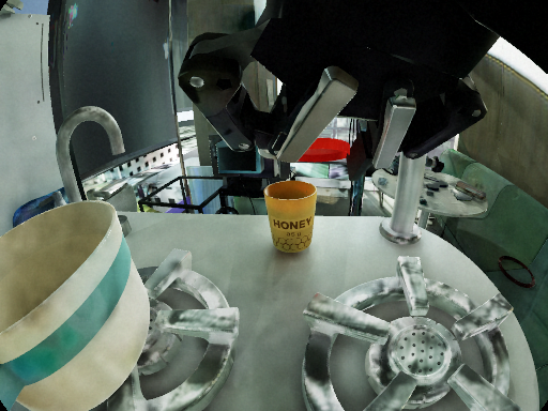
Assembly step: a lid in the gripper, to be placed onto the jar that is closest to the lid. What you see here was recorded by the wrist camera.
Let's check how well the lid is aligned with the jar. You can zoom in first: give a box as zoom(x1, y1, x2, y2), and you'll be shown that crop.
zoom(260, 90, 430, 260)
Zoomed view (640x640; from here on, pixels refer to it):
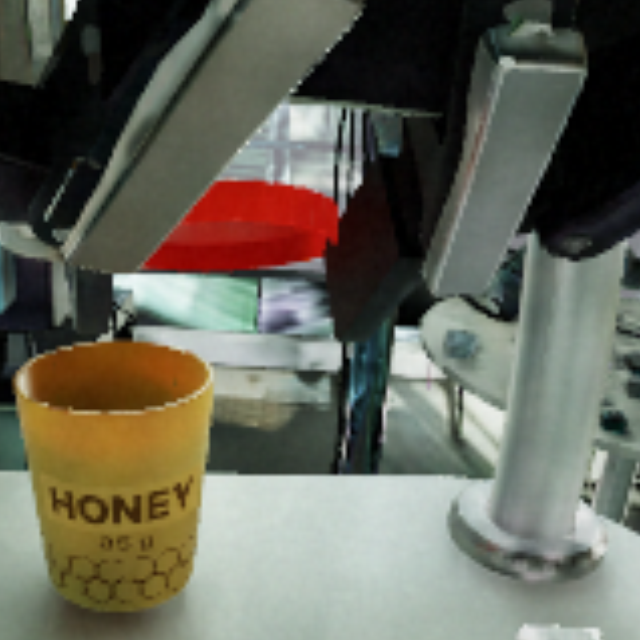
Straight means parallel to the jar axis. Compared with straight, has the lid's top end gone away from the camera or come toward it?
Away
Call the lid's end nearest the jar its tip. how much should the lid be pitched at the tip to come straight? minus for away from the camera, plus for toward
-25.5°
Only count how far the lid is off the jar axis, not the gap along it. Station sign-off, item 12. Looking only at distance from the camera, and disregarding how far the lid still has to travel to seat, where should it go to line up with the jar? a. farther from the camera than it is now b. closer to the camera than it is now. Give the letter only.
a
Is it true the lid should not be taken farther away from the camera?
No
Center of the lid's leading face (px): (217, 249)
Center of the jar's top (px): (113, 372)
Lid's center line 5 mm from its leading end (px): (216, 225)
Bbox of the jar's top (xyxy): [12, 339, 215, 414]
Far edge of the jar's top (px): (118, 339)
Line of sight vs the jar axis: 68.4°
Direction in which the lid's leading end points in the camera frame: [0.02, 1.00, 0.00]
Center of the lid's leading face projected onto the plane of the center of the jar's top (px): (216, 386)
